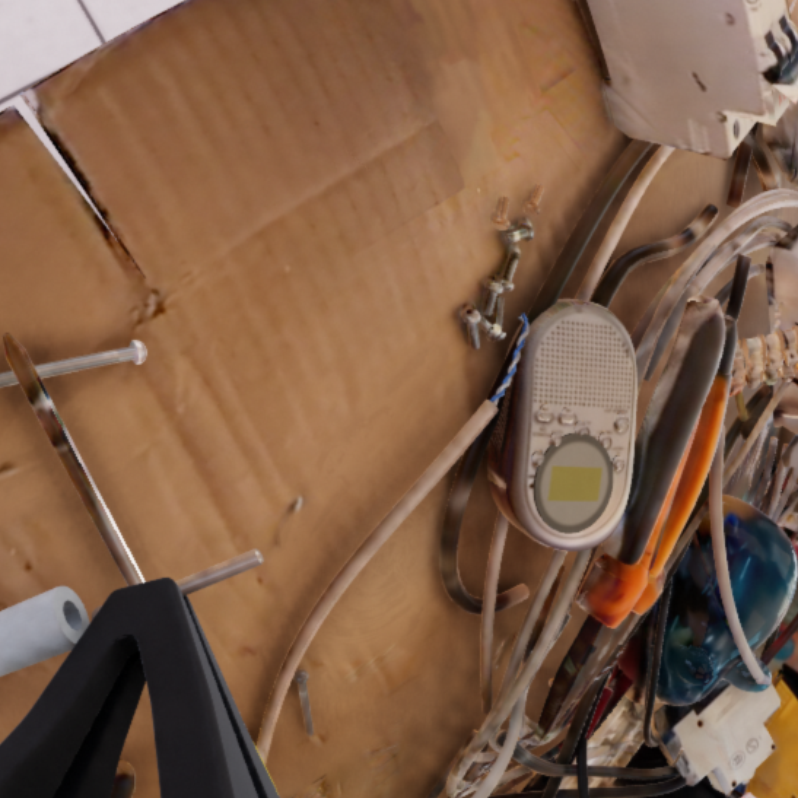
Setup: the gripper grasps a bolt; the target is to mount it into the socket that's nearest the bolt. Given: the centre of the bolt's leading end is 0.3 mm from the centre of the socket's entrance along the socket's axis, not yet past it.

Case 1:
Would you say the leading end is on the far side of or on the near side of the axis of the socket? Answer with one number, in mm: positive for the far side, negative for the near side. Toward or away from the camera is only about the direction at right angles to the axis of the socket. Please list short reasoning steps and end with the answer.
Leading end at (95, 622), socket at (72, 615)
Gap along the axis ≈ 0.3 mm
Pushed straight in, it lands at (94, 623)
Its miss has a component of 17.4 px to the far side
Scale that way ≈ 2.27 px/mm
Offset = 17.4 / 2.27 = 7.7 mm
So: 7.7
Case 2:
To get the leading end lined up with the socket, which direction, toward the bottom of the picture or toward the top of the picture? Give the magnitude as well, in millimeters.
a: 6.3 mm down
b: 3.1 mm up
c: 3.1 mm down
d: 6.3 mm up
b
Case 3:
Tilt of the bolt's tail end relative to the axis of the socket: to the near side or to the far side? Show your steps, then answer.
If it were straight, the bolt would be seen about 63° from end-on
It's seen about 66° from end-on
Its tail end leans 66 - 63 = 3° to the far side, so its leading end points to the near side
So: Far side
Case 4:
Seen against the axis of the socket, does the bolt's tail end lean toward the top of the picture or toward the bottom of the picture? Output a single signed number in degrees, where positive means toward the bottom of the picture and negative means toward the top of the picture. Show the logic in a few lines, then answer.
Leading end at (95, 622)
30 mm back along its center line: (224, 569)
If it were straight, that would be at (223, 572)
The difference has a component of 1.8 px toward the top of the picture
At about 5.09 px/mm, that's 1.8 / 5.09 = 0.4 mm
Its tail end leans asin(0.4 / 30) = 1° that way, so its leading end points toward the bottom of the picture
So: -1
